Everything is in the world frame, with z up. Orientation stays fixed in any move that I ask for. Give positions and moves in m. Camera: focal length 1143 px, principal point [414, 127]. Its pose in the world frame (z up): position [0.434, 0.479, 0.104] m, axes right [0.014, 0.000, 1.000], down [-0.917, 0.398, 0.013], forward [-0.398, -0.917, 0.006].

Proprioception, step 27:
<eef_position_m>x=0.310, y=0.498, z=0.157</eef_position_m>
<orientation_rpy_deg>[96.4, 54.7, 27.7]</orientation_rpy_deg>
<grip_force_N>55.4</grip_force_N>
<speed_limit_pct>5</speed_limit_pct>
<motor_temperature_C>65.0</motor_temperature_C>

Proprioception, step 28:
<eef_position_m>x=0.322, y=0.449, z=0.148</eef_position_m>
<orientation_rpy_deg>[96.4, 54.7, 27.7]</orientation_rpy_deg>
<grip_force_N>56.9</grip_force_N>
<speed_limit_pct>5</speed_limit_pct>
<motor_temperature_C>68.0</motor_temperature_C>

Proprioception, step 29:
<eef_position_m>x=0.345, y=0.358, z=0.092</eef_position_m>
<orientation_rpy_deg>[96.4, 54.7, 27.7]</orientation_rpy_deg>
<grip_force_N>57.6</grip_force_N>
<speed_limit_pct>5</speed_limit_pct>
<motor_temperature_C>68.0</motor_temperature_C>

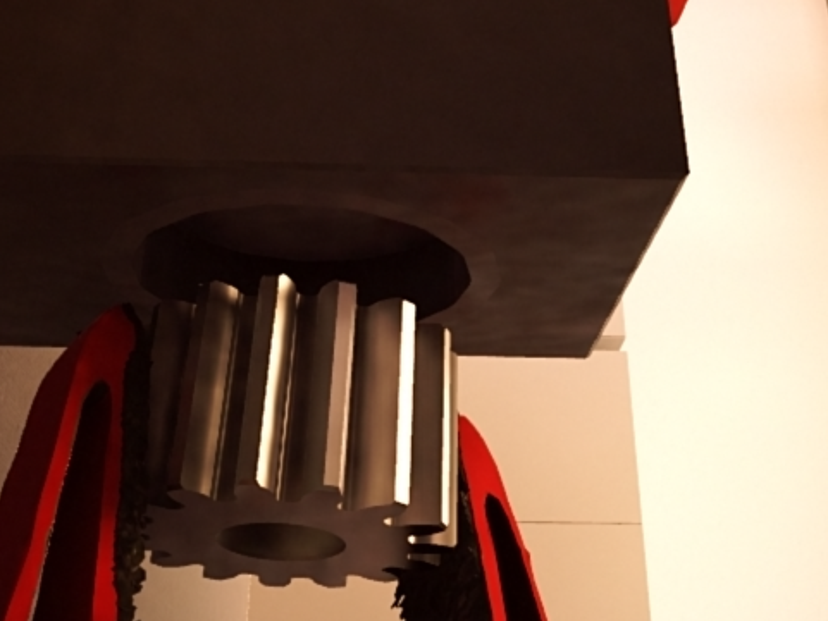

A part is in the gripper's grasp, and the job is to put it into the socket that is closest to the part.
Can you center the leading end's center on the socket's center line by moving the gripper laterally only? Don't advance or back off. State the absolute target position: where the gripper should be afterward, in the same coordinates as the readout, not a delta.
x=0.345, y=0.358, z=0.092
